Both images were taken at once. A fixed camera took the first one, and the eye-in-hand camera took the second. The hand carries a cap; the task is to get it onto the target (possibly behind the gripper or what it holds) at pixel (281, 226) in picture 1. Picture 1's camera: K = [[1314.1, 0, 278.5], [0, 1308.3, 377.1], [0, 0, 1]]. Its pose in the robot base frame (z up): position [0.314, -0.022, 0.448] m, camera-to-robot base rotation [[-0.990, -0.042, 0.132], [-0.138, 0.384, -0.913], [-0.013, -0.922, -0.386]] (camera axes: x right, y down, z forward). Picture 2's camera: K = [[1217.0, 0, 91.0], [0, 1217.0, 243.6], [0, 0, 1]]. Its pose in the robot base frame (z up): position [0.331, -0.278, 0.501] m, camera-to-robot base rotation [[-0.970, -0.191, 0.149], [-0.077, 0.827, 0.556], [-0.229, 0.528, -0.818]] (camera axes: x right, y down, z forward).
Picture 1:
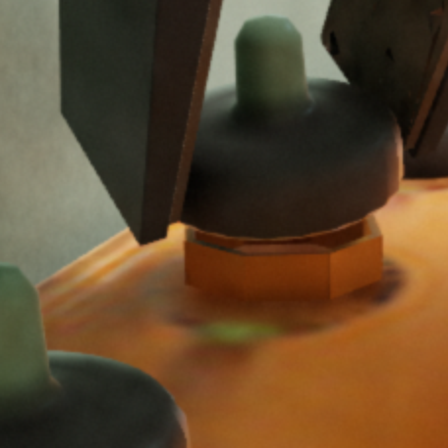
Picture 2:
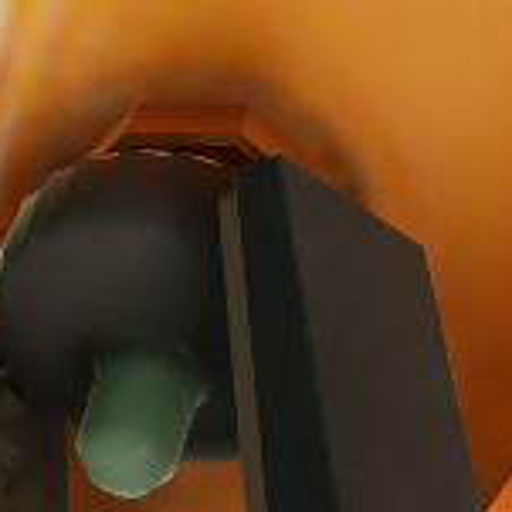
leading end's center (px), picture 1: (278,185)
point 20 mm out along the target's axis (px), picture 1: (279,89)
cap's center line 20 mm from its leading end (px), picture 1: (269,52)
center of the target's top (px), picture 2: (191,252)
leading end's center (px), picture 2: (179,282)
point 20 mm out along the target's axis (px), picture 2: (156,368)
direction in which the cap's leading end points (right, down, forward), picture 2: [0.27, -0.67, 0.69]
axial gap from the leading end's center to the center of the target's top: 6.1 mm
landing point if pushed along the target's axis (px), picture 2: (188,250)
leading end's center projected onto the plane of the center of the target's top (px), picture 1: (279,225)
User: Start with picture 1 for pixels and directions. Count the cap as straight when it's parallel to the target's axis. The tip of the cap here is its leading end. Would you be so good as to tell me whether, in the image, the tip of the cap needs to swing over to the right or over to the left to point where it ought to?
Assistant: It needs to swing 3° over to the left.
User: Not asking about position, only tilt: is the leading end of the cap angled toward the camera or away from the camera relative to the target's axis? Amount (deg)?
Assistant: away, 11°
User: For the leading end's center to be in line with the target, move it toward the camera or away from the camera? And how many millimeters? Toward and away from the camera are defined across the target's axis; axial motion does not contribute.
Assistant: toward, 0.2 mm
